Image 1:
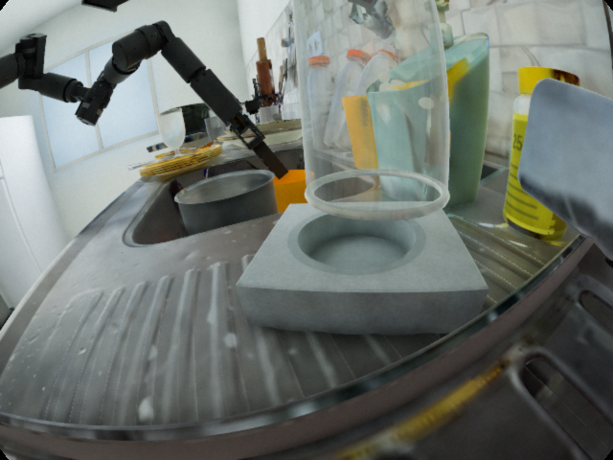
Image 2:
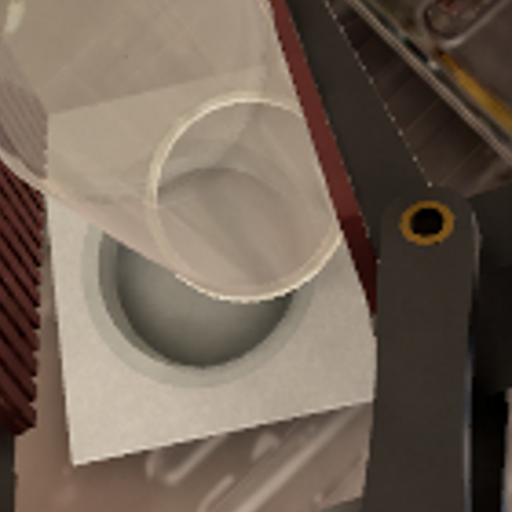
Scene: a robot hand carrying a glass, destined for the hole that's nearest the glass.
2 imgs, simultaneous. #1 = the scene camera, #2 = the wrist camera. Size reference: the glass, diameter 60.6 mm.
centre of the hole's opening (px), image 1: [356, 232]
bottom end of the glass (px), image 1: [377, 192]
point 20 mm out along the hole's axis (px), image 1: [355, 198]
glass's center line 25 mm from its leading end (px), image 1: [375, 132]
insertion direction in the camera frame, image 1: [0.11, 0.89, 0.45]
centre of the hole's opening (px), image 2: [197, 257]
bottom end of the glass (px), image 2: [247, 191]
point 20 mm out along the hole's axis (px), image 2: [184, 249]
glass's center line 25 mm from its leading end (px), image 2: [231, 174]
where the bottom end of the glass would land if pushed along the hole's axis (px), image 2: [261, 208]
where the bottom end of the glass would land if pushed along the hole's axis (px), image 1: [376, 255]
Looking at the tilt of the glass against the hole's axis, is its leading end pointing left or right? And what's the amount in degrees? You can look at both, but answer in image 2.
right, 1°
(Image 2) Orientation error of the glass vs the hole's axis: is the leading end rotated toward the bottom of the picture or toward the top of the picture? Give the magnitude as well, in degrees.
down, 1°
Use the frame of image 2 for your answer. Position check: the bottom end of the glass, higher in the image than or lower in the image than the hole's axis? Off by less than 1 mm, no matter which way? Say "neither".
higher
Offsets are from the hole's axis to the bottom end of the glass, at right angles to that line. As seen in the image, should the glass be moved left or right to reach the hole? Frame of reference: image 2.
Left
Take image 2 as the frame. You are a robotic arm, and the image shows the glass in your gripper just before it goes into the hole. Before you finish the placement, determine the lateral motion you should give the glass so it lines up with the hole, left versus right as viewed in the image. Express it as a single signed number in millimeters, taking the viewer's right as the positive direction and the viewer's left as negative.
-21 mm
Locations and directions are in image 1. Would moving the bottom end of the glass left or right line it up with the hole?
left
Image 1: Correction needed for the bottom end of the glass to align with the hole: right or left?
left
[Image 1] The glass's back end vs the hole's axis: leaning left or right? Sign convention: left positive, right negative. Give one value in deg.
-1
